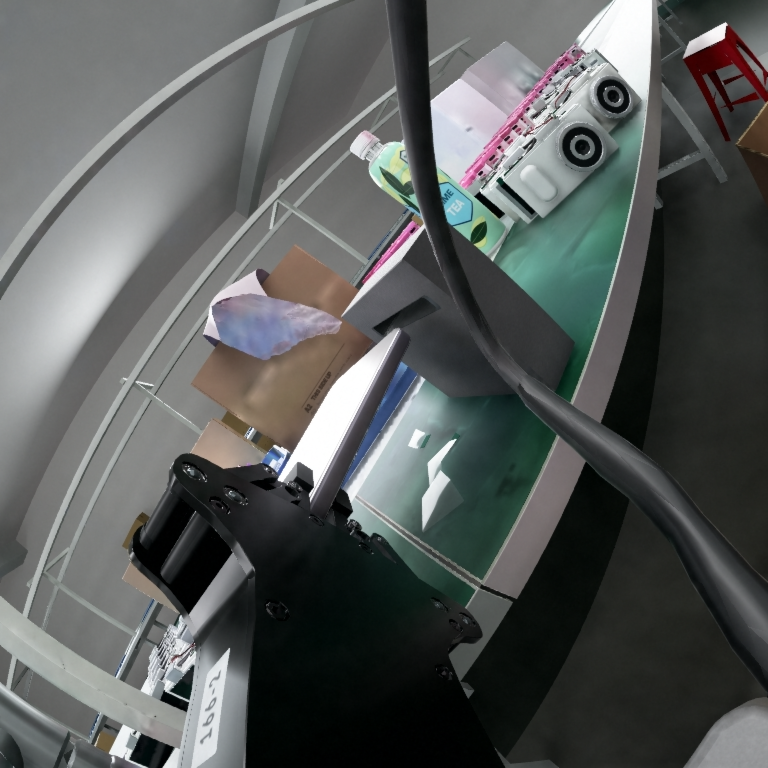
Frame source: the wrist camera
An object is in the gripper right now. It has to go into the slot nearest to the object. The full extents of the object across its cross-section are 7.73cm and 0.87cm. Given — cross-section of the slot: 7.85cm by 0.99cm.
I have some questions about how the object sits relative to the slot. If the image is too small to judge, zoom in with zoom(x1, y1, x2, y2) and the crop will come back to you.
zoom(290, 250, 530, 490)
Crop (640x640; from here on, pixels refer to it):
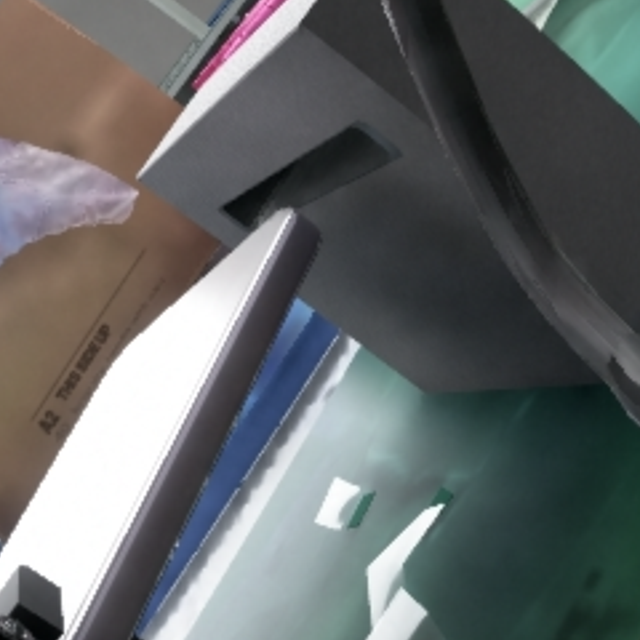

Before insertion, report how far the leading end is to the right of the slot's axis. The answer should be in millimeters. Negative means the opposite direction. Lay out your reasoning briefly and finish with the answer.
Leading end at (213, 293), slot at (294, 186)
Gap along the axis ≈ 29.3 mm
Pushed straight in, it lands at (283, 185)
Its miss has a component of 9.1 px left
Scale that way ≈ 4.59 px/mm
Offset = 9.1 / 4.59 = 2.0 mm
=> -2.0

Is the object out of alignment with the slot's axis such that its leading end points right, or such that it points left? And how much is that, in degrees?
left, 3°

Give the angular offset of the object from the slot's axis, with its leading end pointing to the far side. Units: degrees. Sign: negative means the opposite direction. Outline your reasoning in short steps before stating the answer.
If it were straight, the object would be seen about 74° from end-on
It's seen about 50° from end-on
Its tail end leans 74 - 50 = 24° to the near side, so its leading end points to the far side
=> 24
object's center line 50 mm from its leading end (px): (111, 478)
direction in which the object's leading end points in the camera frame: [0.35, -0.71, 0.61]
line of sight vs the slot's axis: 67°
